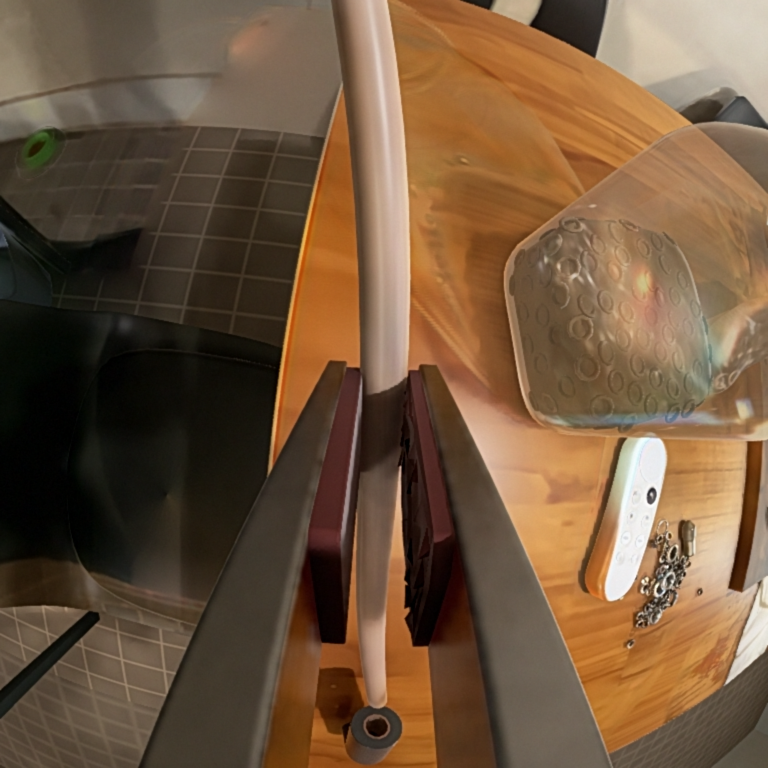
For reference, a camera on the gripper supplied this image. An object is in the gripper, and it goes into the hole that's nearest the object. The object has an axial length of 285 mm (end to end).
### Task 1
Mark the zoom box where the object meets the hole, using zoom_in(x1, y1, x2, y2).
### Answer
zoom_in(330, 650, 430, 750)
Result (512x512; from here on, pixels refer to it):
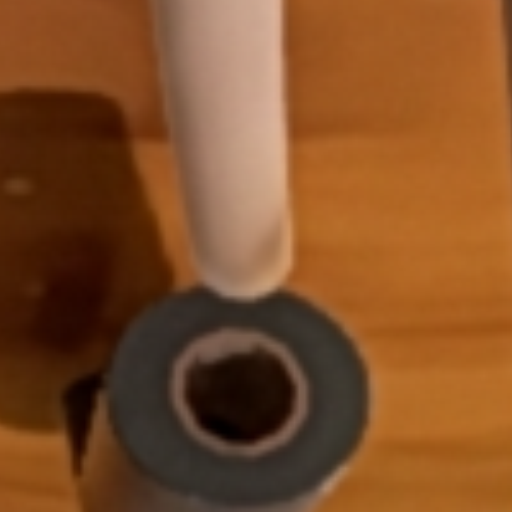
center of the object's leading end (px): [241, 255]
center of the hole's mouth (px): [239, 391]
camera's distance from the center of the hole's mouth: 22.0 cm
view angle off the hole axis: 17 degrees
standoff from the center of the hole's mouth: 0.0309 m
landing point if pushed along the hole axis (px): [206, 346]
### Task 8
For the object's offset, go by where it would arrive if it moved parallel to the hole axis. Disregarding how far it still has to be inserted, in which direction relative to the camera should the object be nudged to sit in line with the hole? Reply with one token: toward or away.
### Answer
toward
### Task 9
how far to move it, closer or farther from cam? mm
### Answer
closer, 3.7 mm
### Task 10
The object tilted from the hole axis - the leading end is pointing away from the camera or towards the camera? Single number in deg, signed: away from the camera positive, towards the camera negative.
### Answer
4
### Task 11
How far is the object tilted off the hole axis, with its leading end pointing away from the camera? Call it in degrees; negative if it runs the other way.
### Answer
4
